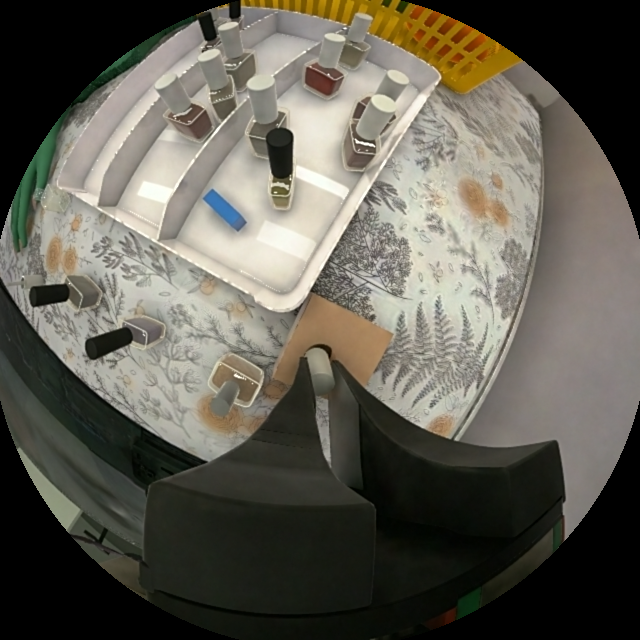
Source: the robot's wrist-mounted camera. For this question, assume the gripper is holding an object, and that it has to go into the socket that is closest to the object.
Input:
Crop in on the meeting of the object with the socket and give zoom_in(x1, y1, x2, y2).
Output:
zoom_in(270, 310, 370, 410)
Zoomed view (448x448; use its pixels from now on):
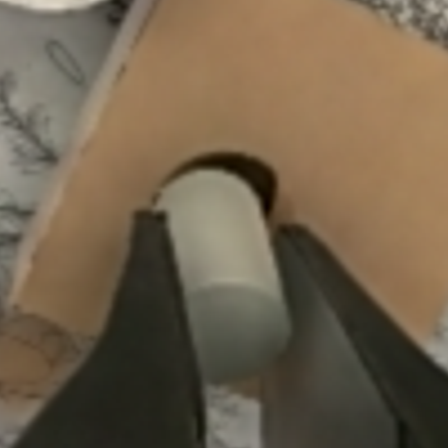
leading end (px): [205, 218]
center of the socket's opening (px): [222, 221]
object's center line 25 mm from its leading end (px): [222, 319]
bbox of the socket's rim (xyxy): [149, 151, 294, 288]
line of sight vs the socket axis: 21°
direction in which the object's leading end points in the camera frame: [-0.09, -0.31, 0.94]
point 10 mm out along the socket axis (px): [232, 247]
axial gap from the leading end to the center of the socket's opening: 1.3 mm
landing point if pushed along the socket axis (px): [205, 215]
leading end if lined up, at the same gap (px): [223, 224]

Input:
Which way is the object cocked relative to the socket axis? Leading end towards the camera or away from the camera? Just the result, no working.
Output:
towards

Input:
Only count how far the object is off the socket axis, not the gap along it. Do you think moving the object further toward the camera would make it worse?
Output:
Yes

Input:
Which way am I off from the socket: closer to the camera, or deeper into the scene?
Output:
Closer to the camera.
